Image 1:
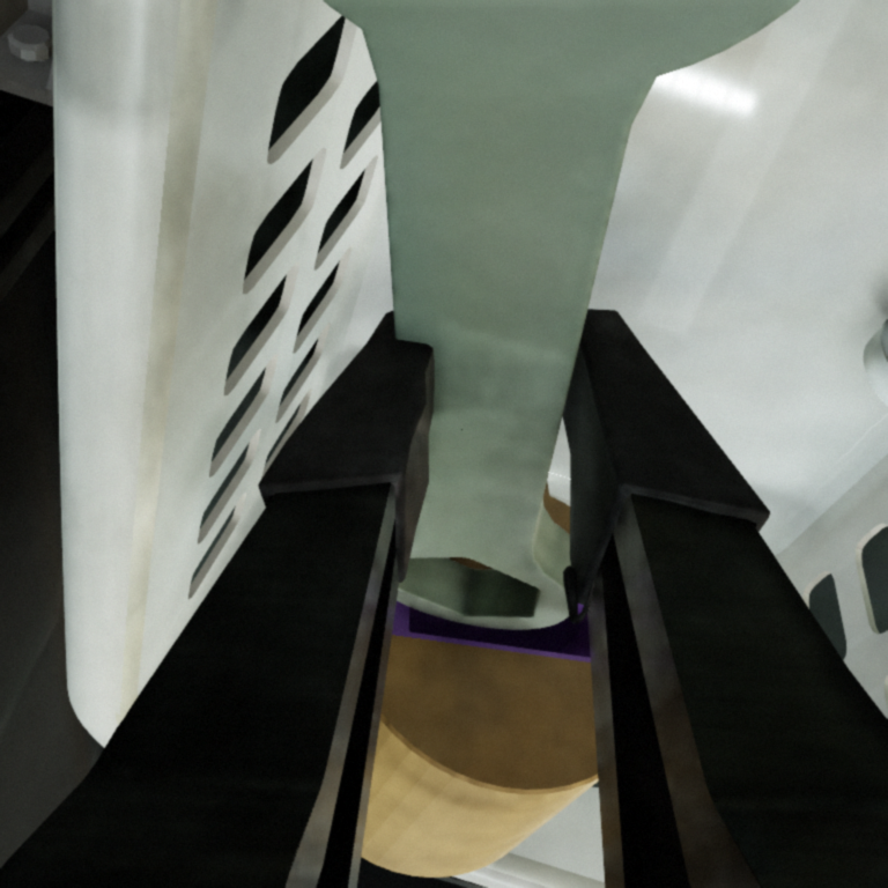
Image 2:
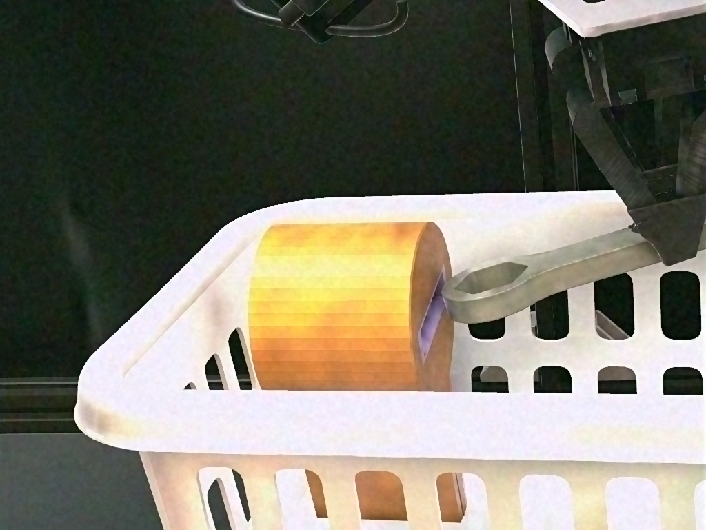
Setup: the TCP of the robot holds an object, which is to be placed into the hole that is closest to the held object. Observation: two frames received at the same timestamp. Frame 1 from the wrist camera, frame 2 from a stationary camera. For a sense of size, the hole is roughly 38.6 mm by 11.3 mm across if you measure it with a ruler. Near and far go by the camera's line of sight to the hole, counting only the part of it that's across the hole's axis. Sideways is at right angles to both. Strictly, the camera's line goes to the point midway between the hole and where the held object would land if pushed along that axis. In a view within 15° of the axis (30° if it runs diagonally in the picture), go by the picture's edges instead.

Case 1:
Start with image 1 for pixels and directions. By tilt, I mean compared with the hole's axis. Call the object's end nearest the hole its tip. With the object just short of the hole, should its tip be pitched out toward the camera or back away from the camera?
Out toward the camera

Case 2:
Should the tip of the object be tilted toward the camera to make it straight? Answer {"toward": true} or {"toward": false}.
{"toward": true}

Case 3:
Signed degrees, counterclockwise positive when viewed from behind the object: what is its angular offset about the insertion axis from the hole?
-10.7

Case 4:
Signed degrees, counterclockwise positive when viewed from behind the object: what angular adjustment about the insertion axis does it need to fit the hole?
+10.7

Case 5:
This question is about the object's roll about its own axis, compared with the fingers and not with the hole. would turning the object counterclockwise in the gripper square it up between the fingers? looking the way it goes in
yes

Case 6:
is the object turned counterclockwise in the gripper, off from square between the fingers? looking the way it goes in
no

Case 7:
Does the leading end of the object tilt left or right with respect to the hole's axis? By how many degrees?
8.2 degrees right

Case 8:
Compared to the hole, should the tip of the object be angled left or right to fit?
Left.
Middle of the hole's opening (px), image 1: [508, 618]
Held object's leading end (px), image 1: [466, 600]
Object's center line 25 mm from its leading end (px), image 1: [471, 549]
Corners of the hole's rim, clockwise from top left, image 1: [410, 577], [599, 606], [604, 659], [408, 631]
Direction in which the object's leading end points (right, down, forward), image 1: [-0.02, 0.47, 0.88]
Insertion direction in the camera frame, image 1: [-0.29, 0.58, 0.76]
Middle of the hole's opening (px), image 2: [433, 313]
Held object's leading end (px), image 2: [444, 303]
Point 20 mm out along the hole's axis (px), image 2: [489, 313]
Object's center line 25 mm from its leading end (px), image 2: [512, 283]
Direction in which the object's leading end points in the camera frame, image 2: [-0.95, 0.28, 0.13]
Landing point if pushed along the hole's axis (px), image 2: [439, 303]
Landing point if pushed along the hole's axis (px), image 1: [462, 605]

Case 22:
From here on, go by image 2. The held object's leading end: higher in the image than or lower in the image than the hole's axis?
Higher

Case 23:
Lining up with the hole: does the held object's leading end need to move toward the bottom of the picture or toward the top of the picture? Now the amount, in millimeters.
4 mm down
